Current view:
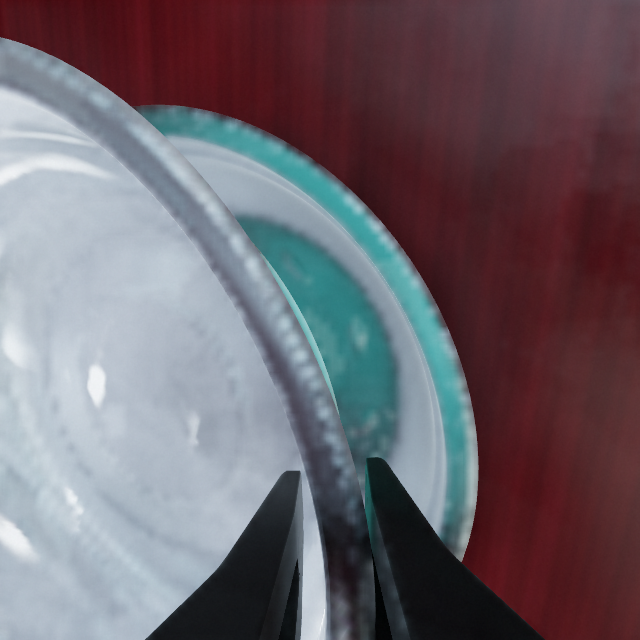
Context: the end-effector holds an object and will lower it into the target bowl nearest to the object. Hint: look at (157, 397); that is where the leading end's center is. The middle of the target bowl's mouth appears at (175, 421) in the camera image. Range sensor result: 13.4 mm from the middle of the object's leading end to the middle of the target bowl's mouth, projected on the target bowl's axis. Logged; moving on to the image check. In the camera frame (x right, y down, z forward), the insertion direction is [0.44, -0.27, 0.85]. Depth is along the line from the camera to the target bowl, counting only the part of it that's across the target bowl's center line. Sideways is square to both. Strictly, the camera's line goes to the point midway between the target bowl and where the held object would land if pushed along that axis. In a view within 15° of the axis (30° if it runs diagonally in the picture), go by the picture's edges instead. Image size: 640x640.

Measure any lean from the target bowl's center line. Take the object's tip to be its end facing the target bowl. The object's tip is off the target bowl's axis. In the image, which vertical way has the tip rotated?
Down
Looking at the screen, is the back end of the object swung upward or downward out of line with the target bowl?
upward
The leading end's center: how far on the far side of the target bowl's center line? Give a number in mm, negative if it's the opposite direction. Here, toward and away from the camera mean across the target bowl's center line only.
-13.4
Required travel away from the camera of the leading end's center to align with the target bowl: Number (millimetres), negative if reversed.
13.4
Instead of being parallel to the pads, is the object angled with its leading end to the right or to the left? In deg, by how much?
28 degrees right
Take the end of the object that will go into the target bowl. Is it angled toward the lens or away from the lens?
Toward the lens
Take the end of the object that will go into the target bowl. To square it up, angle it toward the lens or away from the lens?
Away from the lens
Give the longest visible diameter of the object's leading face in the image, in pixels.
371
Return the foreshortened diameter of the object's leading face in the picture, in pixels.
251
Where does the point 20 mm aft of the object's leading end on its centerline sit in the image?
(101, 425)
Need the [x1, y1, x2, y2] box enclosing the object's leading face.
[36, 213, 316, 562]
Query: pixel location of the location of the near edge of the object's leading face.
(281, 318)
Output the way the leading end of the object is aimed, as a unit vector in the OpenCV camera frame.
[0.49, -0.25, 0.83]
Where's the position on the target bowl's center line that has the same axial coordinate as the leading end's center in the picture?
(146, 440)
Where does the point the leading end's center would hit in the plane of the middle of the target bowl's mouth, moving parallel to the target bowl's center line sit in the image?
(187, 380)
